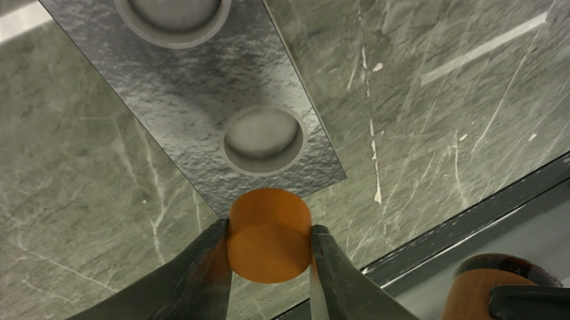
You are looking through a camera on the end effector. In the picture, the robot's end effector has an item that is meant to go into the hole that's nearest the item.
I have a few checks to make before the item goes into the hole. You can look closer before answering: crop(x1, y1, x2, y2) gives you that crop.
crop(190, 60, 430, 300)
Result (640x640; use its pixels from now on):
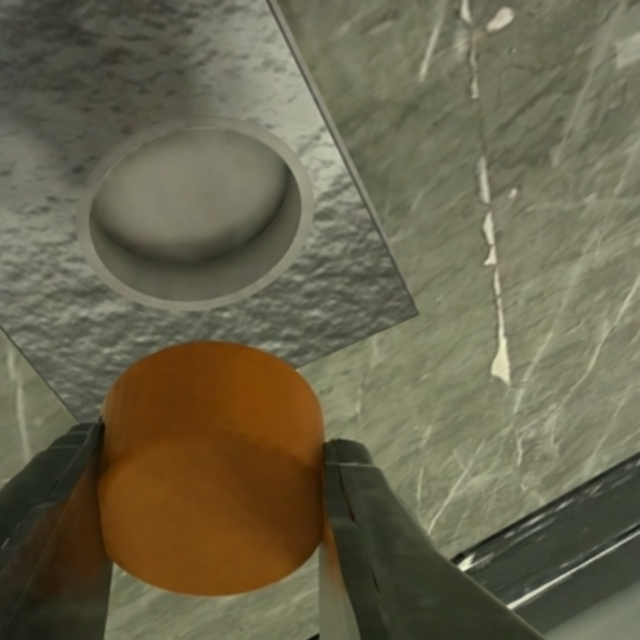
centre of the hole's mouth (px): (196, 219)
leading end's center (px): (212, 430)
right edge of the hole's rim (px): (301, 198)
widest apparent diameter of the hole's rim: 214 px
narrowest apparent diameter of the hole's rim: 172 px
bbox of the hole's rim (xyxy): [89, 126, 301, 301]
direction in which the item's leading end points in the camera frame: [-0.01, -0.56, 0.83]
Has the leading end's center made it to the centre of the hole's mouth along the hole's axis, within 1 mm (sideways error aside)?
no
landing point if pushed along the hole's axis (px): (180, 261)
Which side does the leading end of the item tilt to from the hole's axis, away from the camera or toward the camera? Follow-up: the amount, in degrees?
away, 5.3°
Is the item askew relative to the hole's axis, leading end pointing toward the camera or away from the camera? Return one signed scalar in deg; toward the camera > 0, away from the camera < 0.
-5.3
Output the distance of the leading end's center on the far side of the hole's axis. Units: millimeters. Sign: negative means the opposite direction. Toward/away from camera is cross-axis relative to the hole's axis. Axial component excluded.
7.0
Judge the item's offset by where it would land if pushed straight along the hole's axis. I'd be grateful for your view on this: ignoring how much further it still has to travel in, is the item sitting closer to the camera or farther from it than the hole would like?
farther
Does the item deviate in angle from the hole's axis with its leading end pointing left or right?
right
